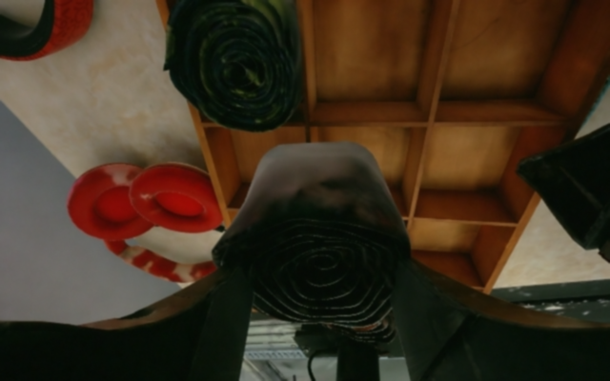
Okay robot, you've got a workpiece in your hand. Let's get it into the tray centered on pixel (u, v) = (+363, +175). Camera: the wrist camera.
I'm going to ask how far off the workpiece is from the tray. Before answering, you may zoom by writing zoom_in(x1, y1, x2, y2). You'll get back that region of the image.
zoom_in(180, 1, 560, 381)
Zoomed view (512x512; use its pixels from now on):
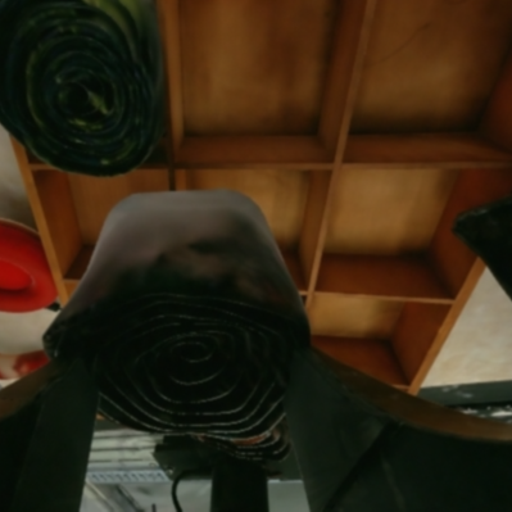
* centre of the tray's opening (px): (246, 235)
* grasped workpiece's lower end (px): (184, 263)
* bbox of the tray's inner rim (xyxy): [174, 168, 333, 291]
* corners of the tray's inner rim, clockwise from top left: (174, 169), (333, 168), (308, 291), (181, 285)
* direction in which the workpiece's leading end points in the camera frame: [0.03, -0.56, 0.83]
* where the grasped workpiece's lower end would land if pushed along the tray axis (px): (191, 226)

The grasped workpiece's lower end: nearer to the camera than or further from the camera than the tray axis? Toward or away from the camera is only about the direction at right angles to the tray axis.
nearer

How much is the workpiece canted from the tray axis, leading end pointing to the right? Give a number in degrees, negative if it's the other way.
-7.2
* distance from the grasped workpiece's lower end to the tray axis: 32.4 mm
